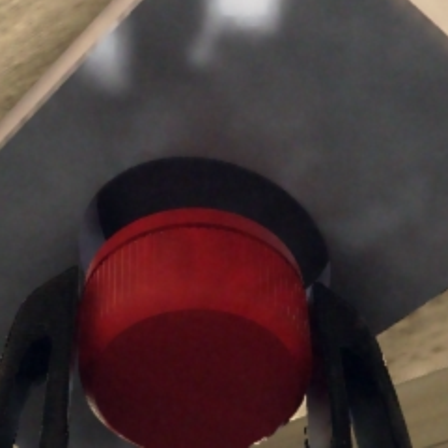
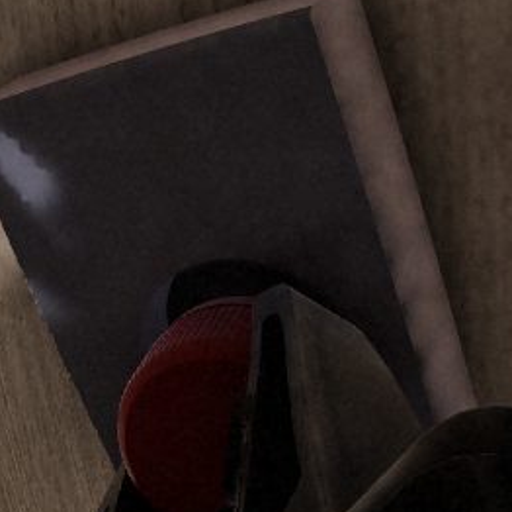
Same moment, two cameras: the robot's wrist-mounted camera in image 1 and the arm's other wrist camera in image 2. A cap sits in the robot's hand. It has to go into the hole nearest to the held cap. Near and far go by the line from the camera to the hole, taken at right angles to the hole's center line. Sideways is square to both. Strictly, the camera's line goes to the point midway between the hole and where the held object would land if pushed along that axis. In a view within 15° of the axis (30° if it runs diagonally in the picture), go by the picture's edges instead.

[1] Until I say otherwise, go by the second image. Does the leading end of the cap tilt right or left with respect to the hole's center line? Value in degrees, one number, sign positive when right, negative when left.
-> -1

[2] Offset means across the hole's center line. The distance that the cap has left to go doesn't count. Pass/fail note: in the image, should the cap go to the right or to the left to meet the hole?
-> To the left

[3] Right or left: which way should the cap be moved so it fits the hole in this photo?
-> left

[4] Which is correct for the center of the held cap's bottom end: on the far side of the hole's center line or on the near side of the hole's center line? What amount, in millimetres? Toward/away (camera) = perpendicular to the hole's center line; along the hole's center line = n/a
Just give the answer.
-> 0.3 mm to the far side

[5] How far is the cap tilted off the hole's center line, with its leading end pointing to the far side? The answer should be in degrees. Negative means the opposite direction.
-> 12

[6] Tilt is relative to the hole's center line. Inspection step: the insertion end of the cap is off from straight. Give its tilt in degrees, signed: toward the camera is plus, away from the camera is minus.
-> -12°
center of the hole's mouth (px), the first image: [201, 263]
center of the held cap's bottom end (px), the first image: [193, 296]
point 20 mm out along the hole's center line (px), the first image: [173, 363]
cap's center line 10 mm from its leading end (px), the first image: [194, 347]
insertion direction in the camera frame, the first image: [0.21, -0.51, 0.84]
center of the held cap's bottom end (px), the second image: [249, 397]
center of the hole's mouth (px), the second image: [251, 370]
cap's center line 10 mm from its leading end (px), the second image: [232, 428]
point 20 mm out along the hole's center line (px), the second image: [201, 450]
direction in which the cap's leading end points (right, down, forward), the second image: [0.18, -0.38, 0.91]
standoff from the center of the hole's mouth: 5.0 mm
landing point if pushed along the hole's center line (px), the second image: [261, 378]
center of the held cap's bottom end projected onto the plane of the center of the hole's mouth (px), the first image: [200, 273]
